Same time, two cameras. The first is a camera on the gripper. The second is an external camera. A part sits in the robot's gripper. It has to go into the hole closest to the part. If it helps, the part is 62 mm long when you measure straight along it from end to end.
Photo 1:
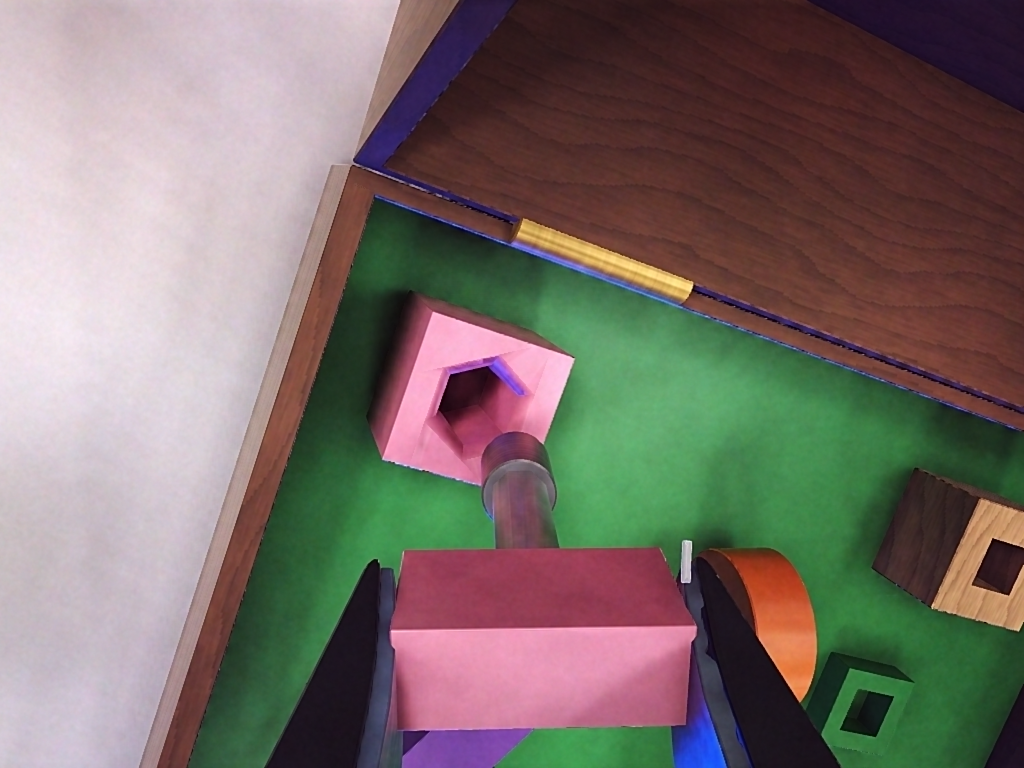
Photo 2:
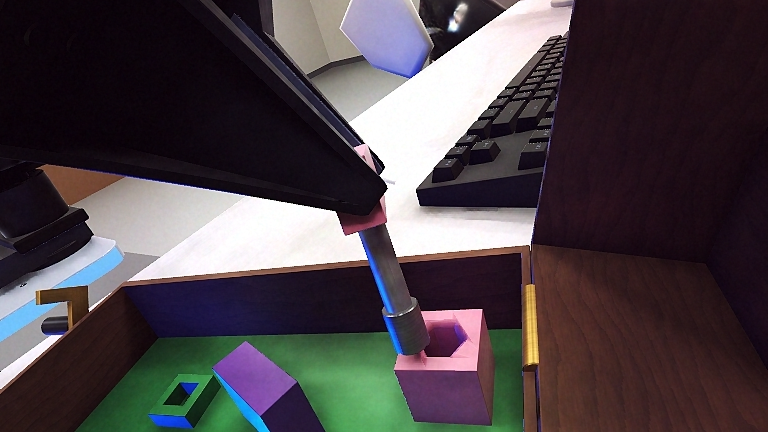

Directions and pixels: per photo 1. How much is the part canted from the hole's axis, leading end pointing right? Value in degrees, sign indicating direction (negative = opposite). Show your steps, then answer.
Leading end at (515, 463)
50 mm back along its center line: (535, 617)
If it were straight, that would be at (630, 603)
The difference has a component of 91.9 px left
At about 8.51 px/mm, that's 91.9 / 8.51 = 10.8 mm
Its tail end leans asin(10.8 / 50) = 12° that way, so its leading end points right
=> 12
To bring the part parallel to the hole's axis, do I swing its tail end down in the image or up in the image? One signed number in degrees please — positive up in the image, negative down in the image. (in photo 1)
1
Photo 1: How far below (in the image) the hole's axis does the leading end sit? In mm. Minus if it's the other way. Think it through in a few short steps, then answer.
Leading end at (515, 463), hole at (480, 408)
Gap along the axis ≈ 4.9 mm
Pushed straight in, it lands at (507, 454)
Its miss has a component of 48.2 px down in the image
Scale that way ≈ 5.68 px/mm
Offset = 48.2 / 5.68 = 8.5 mm
=> 8.5
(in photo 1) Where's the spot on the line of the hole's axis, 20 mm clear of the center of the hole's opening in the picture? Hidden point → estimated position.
(510, 443)
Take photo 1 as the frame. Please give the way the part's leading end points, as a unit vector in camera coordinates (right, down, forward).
[-0.04, -0.26, 0.97]
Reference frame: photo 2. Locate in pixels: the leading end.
(412, 344)
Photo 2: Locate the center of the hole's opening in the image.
(439, 337)
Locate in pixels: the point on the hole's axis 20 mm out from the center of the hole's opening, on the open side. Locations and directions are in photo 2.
(424, 290)
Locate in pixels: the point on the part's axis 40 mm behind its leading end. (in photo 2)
(371, 227)
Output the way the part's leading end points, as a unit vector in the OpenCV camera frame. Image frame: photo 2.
[0.31, 0.92, 0.25]
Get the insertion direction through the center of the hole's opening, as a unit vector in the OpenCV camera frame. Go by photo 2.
[0.28, 0.85, 0.45]
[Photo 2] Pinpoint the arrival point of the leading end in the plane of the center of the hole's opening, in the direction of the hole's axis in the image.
(416, 355)
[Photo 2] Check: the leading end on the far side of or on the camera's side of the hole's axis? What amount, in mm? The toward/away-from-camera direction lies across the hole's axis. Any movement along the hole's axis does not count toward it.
Camera's side, 4.2 mm
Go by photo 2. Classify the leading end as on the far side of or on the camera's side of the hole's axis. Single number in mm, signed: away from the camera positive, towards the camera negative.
-4.2
